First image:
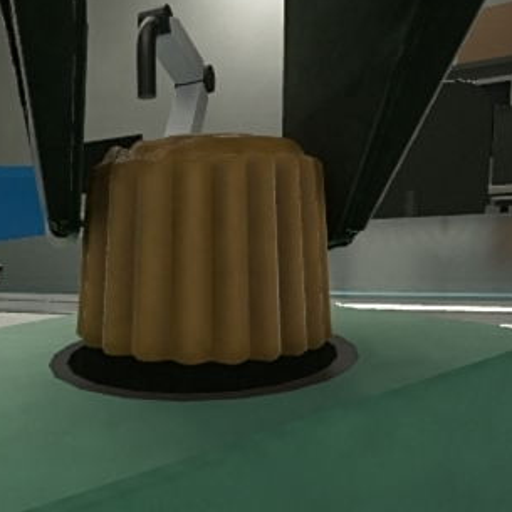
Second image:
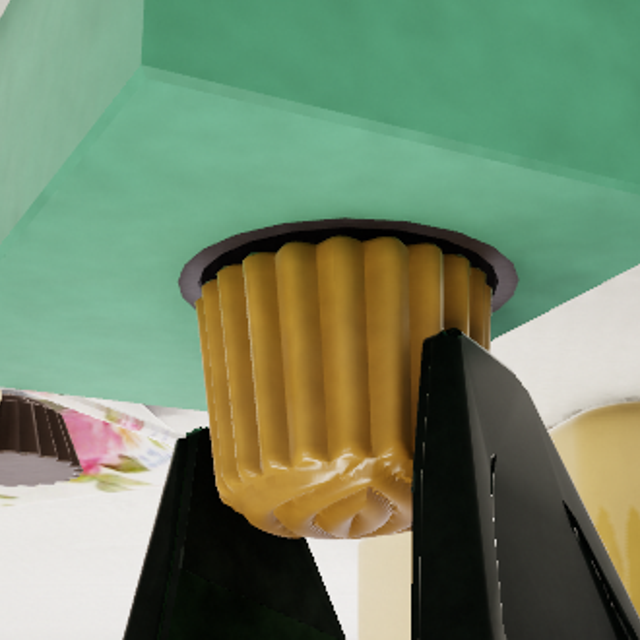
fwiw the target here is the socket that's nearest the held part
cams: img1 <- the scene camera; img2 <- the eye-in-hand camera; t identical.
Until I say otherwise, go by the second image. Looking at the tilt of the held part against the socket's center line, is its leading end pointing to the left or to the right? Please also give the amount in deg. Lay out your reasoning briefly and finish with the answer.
Leading end at (344, 297)
20 mm back along its center line: (353, 501)
If it were straight, that would be at (344, 503)
The difference has a component of 8.9 px to the right
At about 10.99 px/mm, that's 8.9 / 10.99 = 0.8 mm
Its tail end leans asin(0.8 / 20) = 2° that way, so its leading end points to the left
So: left, 2 deg

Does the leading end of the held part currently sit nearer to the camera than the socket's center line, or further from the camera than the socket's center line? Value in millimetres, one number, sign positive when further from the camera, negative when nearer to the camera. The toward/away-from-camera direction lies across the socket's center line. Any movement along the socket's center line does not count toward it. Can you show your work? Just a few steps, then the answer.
The second image: leading end at (344, 297), socket at (349, 288)
The first image: leading end at (200, 331), socket at (197, 350)
Let g be the gap along the axis, d the offset away from the second image's camera, and s the offset to the right in the second image
s ≈ -0.5 mm
In the second image it looks 0.8 mm out along the axis: 0.94 g + 0.34 d = 0.8
In the first image it looks 2.2 mm out along the axis: 0.97 g - 0.23 d - 0.1 s = 2.2
Solving: g = 1.7 mm, d = -2.3 mm
So: -2.3
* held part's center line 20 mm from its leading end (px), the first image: (201, 157)
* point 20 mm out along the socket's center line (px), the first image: (189, 173)
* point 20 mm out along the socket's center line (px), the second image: (349, 490)
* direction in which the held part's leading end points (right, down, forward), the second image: [-0.07, -0.93, 0.37]
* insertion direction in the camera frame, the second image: [-0.03, -0.94, 0.34]
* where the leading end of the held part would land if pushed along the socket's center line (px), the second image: (344, 280)
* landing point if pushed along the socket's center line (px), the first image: (200, 345)

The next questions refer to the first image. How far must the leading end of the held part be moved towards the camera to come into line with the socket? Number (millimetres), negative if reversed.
2.2

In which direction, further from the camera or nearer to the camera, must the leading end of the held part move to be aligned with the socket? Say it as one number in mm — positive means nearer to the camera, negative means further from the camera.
2.2
